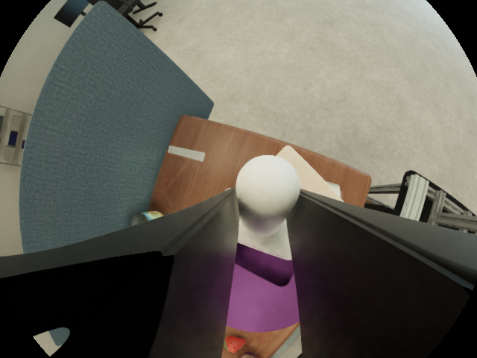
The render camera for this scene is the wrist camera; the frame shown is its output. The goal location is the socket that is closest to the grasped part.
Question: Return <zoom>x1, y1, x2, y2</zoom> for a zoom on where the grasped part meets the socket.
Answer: <zoom>170, 80, 390, 300</zoom>
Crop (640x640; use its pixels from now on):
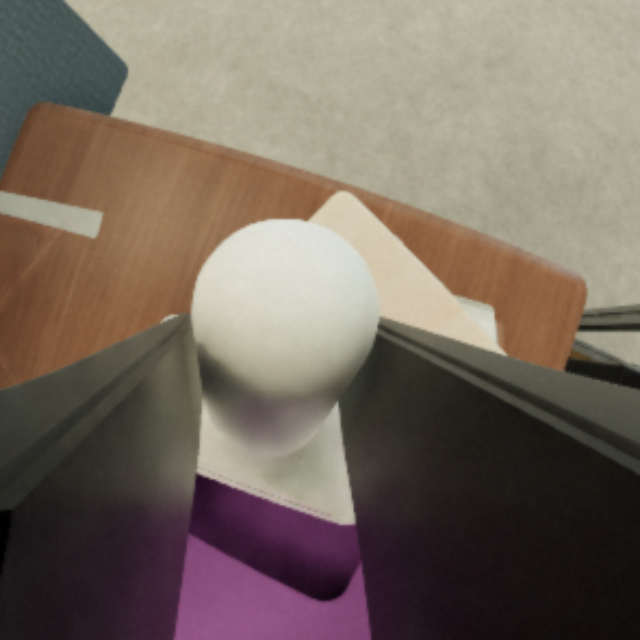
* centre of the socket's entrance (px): (256, 492)
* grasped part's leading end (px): (259, 422)
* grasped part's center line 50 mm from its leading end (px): (290, 287)
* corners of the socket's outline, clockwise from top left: (190, 391), (398, 481), (335, 609), (123, 494)
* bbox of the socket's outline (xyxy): [123, 391, 398, 609]
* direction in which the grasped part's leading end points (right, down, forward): [0.04, 0.50, 0.87]
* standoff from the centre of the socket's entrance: 14 mm
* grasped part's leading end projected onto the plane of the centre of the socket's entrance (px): (268, 447)
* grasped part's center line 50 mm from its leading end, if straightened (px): (194, 237)

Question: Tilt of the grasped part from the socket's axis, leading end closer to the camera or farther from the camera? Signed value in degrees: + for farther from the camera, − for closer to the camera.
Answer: 12

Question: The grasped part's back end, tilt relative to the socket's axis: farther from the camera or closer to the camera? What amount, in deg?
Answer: closer, 12 deg

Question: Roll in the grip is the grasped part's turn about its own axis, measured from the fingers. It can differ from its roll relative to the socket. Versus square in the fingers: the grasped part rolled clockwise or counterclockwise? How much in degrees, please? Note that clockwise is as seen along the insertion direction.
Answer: clockwise, 21 deg

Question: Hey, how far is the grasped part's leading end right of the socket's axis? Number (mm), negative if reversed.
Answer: 6

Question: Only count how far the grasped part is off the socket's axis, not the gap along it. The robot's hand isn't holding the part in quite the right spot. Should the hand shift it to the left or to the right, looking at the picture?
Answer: It should shift it to the left.

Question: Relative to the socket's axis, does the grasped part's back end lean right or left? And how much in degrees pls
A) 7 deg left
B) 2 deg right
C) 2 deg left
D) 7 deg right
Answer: D

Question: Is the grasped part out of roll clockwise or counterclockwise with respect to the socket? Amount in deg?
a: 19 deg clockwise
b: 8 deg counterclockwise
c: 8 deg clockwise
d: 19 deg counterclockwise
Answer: b

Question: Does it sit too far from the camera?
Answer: Yes.

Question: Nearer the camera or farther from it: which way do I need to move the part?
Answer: Nearer the camera.
